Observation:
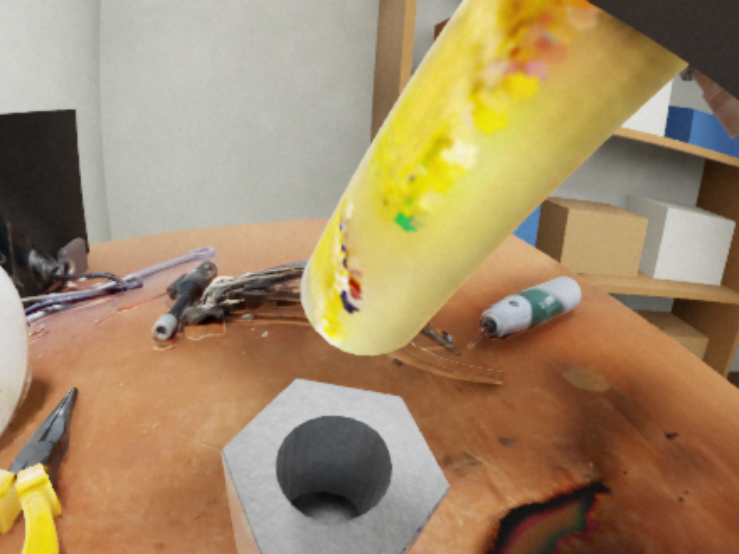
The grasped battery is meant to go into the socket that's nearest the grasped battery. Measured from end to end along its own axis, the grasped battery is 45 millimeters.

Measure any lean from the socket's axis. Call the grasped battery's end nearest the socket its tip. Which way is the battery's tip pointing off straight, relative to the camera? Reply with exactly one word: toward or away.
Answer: away
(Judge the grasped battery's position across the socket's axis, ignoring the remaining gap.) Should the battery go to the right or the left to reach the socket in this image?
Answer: The right
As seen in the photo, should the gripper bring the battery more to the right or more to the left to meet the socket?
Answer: It should bring it more to the right.
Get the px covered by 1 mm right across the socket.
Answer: 6.5
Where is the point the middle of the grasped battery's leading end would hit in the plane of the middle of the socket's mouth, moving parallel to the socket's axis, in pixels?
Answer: (329, 460)
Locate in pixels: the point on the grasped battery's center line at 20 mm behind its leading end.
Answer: (461, 169)
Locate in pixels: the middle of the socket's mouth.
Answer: (337, 467)
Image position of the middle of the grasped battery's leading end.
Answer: (364, 302)
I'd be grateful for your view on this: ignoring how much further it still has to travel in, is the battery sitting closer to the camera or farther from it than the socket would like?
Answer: farther
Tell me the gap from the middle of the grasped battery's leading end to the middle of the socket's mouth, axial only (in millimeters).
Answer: 33.3
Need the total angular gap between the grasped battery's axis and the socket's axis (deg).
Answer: 16
